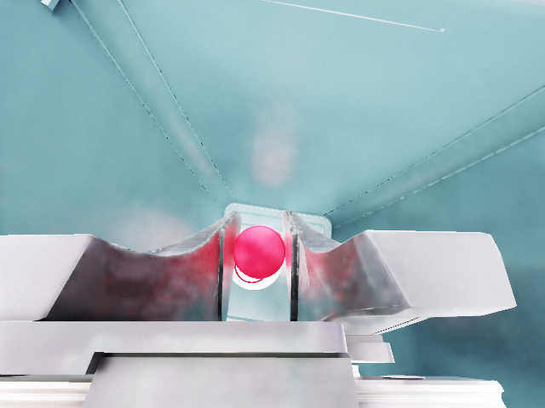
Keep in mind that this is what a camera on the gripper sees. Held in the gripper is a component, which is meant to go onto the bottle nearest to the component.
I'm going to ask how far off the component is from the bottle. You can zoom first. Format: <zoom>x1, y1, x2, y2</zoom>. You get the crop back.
<zoom>210, 180, 330, 300</zoom>
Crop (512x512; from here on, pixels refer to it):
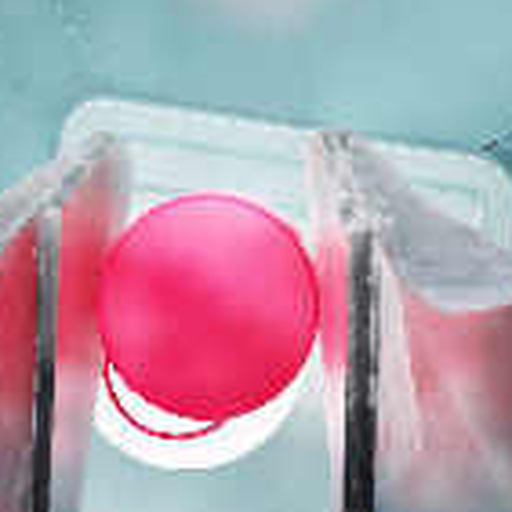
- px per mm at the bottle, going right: 5.4
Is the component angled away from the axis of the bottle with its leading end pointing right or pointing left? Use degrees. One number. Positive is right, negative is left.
+4.8
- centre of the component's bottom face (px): (215,293)
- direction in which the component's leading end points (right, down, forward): [0.03, 0.07, 1.00]
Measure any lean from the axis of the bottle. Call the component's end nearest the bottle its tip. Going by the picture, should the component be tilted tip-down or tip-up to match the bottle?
tip-down
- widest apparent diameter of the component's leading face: 213 px
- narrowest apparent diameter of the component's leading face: 208 px
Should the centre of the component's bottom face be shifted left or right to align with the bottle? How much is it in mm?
left, 7.1 mm
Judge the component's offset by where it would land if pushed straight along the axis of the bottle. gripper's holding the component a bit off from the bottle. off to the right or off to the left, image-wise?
to the right
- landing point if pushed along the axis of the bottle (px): (215,294)
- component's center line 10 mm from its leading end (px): (208,304)
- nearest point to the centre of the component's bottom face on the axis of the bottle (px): (166,380)
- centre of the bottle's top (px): (176,363)
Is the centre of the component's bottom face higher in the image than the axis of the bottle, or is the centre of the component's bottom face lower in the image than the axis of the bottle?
higher
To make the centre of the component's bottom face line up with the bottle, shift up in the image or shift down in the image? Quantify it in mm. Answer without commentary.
down, 12.4 mm
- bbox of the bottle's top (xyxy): [110, 295, 243, 433]
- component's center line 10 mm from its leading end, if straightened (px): (214,293)
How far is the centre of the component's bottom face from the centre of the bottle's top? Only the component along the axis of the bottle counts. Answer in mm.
Can't tell exactly from nearly end-on: about 21 to 40 mm. A side view would settle it.
